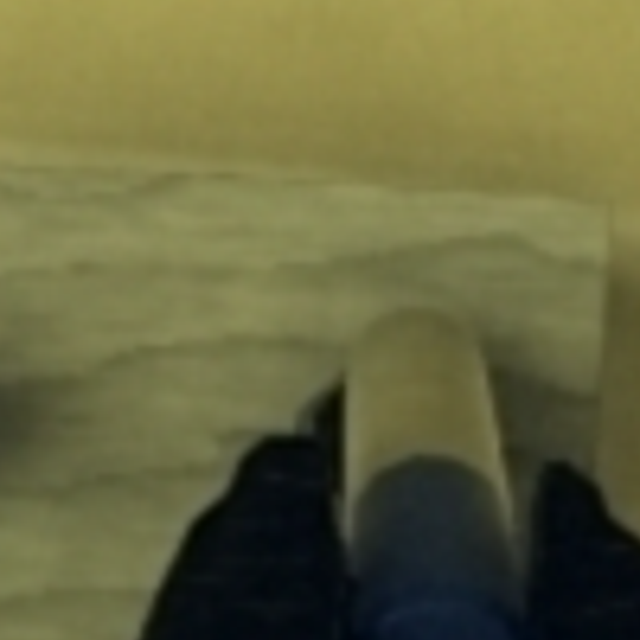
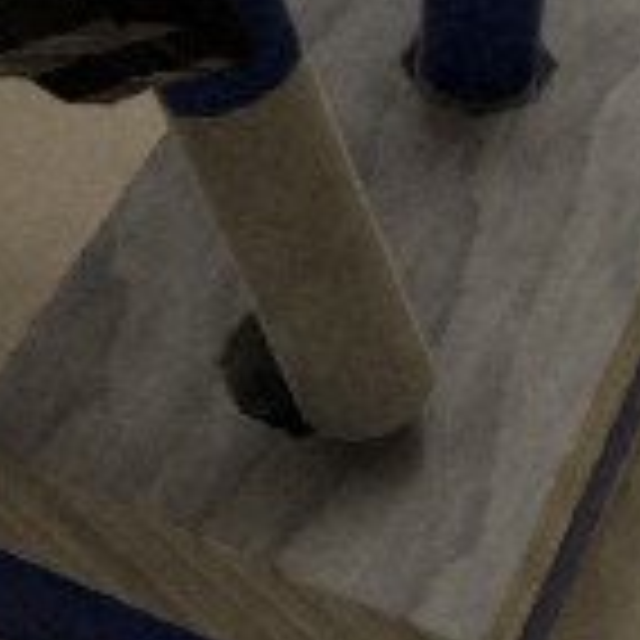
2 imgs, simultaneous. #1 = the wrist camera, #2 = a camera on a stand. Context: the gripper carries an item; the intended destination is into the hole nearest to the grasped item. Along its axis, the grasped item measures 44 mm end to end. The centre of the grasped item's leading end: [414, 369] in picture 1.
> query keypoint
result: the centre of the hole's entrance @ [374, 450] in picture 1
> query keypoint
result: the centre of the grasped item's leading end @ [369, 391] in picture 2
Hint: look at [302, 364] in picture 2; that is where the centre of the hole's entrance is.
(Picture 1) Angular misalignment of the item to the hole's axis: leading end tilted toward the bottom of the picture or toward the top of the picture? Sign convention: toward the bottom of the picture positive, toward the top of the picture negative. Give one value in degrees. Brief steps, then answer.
Leading end at [414, 369]
30 mm back along its center line: [431, 553]
If it were straight, that would be at [426, 359]
The difference has a component of 195.1 px toward the bottom of the picture
At about 19.21 px/mm, that's 195.1 / 19.21 = 10.2 mm
Its back end leans asin(10.2 / 30) = 20° that way, so its leading end points toward the top of the picture
Final answer: -20
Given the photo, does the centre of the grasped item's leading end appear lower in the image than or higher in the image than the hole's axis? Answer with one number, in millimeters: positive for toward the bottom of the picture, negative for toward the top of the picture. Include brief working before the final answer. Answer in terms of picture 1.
Leading end at [414, 369], hole at [374, 450]
Gap along the axis ≈ 2.9 mm
Pushed straight in, it lands at [413, 369]
Its miss has a component of 80.7 px toward the top of the picture
Scale that way ≈ 14.86 px/mm
Offset = 80.7 / 14.86 = 5.4 mm
Final answer: -5.4
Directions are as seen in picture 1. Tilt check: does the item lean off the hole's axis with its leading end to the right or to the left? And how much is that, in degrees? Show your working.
Leading end at [414, 369]
30 mm back along its center line: [431, 553]
If it were straight, that would be at [426, 359]
The difference has a component of 6.7 px to the right
At about 19.2 px/mm, that's 6.7 / 19.2 = 0.3 mm
Its back end leans asin(0.3 / 30) = 1° that way, so its leading end points to the left
Final answer: 1° left
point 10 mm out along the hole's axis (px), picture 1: [375, 454]
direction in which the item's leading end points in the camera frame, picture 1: [0.03, -0.43, 0.90]
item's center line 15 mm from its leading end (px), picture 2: [294, 218]
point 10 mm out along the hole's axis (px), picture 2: [303, 263]
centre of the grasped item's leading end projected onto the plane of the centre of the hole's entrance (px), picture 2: [367, 419]
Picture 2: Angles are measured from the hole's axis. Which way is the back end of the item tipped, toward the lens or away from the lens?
Away from the lens
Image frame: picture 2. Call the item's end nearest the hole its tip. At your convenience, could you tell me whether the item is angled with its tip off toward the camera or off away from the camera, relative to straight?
Toward
